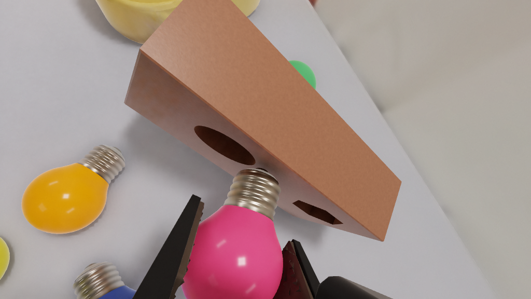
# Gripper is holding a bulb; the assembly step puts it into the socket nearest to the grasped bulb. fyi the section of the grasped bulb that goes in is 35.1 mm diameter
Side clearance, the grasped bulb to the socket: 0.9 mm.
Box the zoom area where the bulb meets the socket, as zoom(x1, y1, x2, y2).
zoom(150, 39, 410, 299)
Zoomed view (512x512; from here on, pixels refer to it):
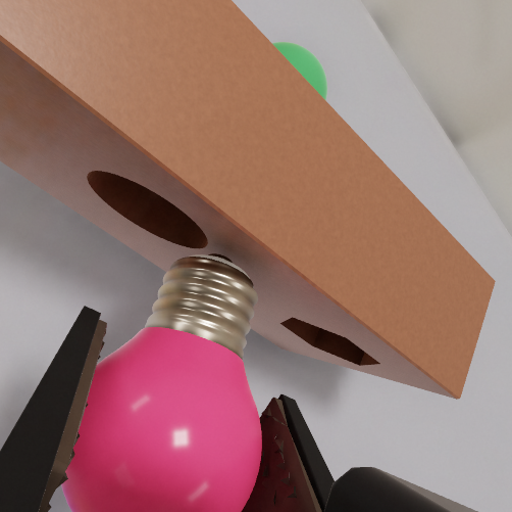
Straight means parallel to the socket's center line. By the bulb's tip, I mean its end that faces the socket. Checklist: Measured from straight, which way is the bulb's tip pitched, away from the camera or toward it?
The tip is pitched 11° away from the camera.
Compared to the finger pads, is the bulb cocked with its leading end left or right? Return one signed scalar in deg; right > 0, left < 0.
-2
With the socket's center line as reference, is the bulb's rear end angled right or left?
Right
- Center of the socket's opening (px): (147,212)
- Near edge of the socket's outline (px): (152,191)
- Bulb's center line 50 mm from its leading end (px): (155,460)
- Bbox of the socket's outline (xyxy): [86, 170, 207, 248]
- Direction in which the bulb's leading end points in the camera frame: [0.27, -0.83, 0.49]
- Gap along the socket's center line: 2 mm
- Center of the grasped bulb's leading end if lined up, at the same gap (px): (143,218)
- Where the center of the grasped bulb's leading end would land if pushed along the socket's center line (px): (224,252)
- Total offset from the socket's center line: 23 mm
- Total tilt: 13 degrees
